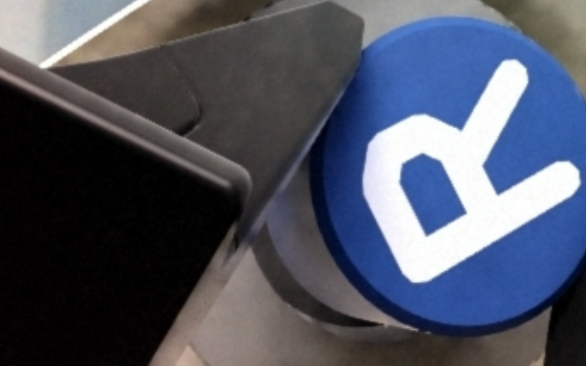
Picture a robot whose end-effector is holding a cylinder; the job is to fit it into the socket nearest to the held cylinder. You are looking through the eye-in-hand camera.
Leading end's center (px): (386, 190)
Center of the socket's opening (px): (385, 194)
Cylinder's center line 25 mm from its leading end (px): (452, 174)
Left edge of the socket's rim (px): (241, 193)
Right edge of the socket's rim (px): (519, 195)
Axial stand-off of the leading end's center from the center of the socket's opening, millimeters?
Can't tell exactly when looking along the axis: about 0 to 9 mm. A look from the side would settle it.
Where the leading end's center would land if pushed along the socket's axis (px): (382, 190)
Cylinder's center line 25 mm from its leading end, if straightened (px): (430, 182)
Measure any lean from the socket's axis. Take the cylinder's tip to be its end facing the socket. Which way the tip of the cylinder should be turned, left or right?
It should be turned to the right.
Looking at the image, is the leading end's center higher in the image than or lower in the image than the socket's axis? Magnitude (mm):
0 mm
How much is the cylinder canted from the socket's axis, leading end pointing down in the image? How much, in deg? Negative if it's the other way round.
2
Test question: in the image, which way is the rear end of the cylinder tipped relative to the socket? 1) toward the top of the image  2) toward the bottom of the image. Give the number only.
1
